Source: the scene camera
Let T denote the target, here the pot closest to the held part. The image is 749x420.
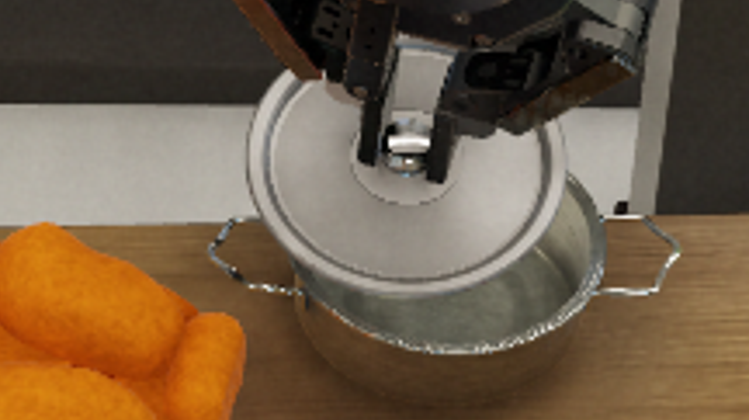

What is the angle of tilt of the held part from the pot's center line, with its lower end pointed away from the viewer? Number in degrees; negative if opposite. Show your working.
If it were straight, the held part would be seen about 45° from end-on
It's seen about 33° from end-on
Its upper end leans 45 - 33 = 12° toward the viewer, so its lower end points away from the viewer
=> 12
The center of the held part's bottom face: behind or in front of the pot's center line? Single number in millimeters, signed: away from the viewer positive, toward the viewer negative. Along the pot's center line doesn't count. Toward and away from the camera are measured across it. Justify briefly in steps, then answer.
Lower end at (402, 171), pot at (446, 235)
Gap along the axis ≈ 16.2 mm
Pushed straight on, it lands at (398, 208)
Its miss has a component of 21.5 px away from the viewer
Scale that way ≈ 2.3 px/mm
Offset = 21.5 / 2.3 = 9.3 mm
=> 9.3
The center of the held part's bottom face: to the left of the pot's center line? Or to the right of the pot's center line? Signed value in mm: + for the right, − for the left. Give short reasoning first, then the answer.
Lower end at (402, 171), pot at (446, 235)
Gap along the axis ≈ 16.2 mm
Pushed straight on, it lands at (398, 208)
Its miss has a component of 50.5 px to the left
Scale that way ≈ 3.25 px/mm
Offset = 50.5 / 3.25 = 15.5 mm
=> -15.5
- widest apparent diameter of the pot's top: 322 px
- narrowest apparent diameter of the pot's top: 227 px
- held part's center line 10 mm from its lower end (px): (403, 153)
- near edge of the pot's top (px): (434, 351)
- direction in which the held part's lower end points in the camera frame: [-0.05, 0.50, 0.87]
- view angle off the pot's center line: 45°
